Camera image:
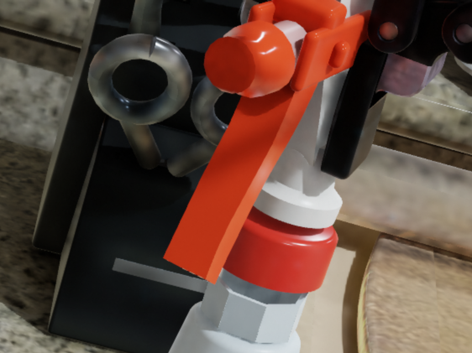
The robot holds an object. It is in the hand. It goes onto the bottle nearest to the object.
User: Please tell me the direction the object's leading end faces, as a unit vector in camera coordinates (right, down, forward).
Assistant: [-0.29, 0.88, 0.38]
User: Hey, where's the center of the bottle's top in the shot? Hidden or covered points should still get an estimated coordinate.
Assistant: (260, 282)
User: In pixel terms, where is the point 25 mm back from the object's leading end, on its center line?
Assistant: (293, 181)
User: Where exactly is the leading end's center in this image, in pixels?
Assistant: (265, 263)
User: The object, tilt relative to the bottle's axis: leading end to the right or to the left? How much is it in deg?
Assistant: 1 degree left
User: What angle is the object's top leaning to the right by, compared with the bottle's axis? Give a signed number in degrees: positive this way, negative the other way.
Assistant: 1
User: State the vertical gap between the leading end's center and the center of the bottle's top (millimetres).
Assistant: 4
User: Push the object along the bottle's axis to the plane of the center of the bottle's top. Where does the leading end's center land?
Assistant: (261, 275)
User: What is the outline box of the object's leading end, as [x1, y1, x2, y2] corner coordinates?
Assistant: [207, 234, 323, 293]
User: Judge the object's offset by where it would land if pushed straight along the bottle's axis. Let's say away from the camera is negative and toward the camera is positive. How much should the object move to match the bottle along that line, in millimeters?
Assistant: +5 mm
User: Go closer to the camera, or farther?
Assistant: Closer.
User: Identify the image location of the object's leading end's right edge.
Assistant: (322, 282)
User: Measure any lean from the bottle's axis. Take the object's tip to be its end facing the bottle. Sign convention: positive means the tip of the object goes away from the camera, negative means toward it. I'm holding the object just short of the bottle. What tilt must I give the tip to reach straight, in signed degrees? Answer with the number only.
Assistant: 2
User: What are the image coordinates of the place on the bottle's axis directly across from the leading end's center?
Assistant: (264, 270)
